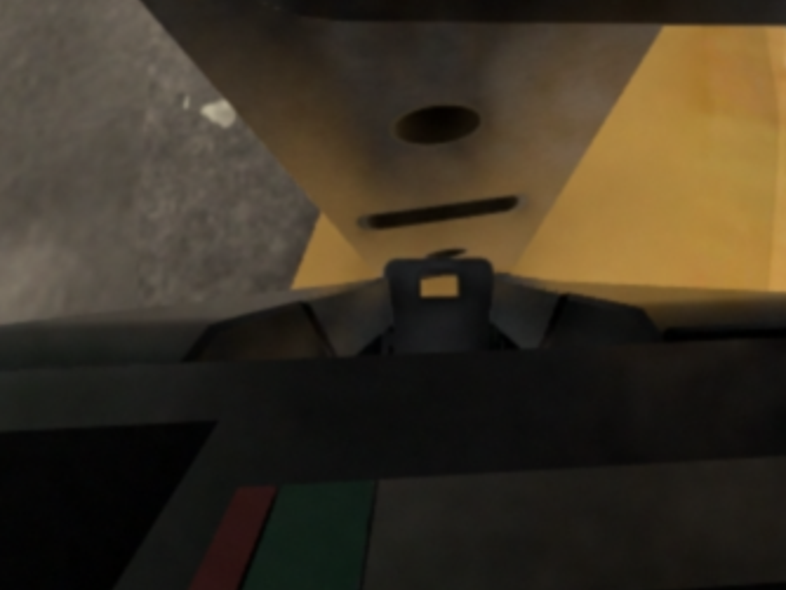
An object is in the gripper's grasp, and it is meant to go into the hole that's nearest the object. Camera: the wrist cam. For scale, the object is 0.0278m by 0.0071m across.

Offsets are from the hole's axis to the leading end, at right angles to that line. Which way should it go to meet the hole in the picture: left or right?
Right
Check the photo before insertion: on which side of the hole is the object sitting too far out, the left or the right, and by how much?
The left, 2.3 mm
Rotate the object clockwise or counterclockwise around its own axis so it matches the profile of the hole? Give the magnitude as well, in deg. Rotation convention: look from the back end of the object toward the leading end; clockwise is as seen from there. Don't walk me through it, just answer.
10° counterclockwise
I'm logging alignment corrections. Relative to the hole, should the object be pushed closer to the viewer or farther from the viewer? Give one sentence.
It should be pushed closer to the viewer.
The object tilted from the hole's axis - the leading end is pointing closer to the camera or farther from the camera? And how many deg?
2° closer
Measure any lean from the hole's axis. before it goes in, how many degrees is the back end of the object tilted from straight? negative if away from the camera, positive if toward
-2°
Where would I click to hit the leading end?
[438, 257]
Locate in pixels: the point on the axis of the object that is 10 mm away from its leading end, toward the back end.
[439, 305]
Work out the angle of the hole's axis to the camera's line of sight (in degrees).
74
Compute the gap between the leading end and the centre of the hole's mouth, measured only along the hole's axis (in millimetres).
7.6
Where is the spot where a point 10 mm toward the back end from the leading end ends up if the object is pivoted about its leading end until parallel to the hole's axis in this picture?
[444, 304]
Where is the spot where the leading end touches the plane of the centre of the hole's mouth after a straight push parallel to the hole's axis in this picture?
[434, 224]
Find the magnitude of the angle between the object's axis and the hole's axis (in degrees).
7
